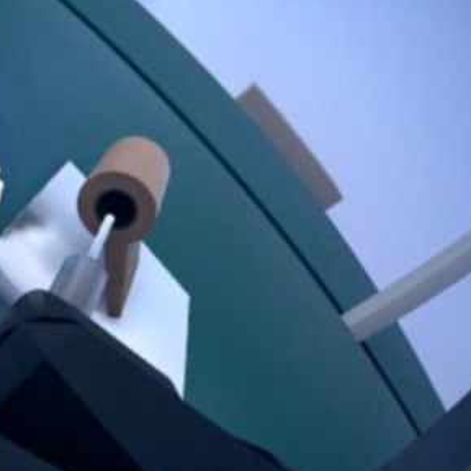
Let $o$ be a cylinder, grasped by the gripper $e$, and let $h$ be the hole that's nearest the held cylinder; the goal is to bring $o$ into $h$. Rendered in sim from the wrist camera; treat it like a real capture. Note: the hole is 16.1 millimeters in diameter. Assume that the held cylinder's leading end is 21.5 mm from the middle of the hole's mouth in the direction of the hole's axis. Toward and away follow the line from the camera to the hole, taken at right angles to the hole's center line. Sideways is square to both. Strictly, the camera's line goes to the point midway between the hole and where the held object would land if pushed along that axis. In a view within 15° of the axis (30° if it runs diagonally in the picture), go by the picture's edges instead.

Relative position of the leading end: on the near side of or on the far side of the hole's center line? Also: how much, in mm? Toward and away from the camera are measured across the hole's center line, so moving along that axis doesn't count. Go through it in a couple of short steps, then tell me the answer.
Leading end at [110, 217], hole at [115, 209]
Gap along the axis ≈ 21.5 mm
Pushed straight in, it lands at [122, 193]
Its miss has a component of 17.7 px to the near side
Scale that way ≈ 2.25 px/mm
Offset = 17.7 / 2.25 = 7.9 mm
So: 7.9 mm to the near side
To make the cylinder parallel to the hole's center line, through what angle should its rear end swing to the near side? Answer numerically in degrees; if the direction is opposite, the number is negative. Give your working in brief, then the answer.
Leading end at [110, 217]
30 mm back along its center line: [81, 278]
If it were straight, that would be at [88, 261]
The difference has a component of 19.9 px to the far side
At about 2.67 px/mm, that's 19.9 / 2.67 = 7.5 mm
Its rear end leans asin(7.5 / 30) = 14° that way, so its leading end points to the near side
So: 14
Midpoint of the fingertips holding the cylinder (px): [36, 363]
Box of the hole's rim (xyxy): [96, 190, 135, 227]
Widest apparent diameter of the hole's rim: 41 px
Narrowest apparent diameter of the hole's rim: 36 px
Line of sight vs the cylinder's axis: 44°
